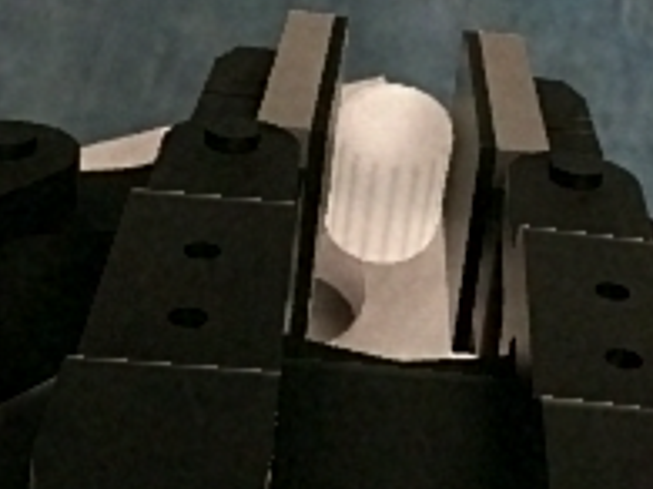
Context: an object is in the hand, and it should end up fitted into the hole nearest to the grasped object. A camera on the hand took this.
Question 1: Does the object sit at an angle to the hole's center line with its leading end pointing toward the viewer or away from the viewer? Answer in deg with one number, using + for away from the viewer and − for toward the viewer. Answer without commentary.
-6.8
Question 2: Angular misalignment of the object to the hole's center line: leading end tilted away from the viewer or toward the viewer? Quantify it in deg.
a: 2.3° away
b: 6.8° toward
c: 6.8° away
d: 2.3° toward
b
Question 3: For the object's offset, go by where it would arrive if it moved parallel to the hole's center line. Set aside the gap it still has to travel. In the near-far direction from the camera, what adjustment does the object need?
Move it farther from the camera.
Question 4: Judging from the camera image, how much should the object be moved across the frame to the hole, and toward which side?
9 mm toward the left
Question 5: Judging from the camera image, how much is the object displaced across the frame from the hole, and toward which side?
9 mm toward the right
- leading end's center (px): [379, 225]
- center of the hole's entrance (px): [295, 287]
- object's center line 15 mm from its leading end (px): [392, 139]
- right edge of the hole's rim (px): [365, 297]
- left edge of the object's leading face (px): [323, 217]
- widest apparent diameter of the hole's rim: 141 px
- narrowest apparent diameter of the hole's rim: 120 px
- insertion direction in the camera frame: [-0.15, 0.64, 0.76]
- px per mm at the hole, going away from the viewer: 6.6
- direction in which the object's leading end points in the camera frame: [-0.14, 0.72, 0.68]
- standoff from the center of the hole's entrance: 19 mm
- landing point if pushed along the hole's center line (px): [364, 305]
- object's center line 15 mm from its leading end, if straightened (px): [393, 152]
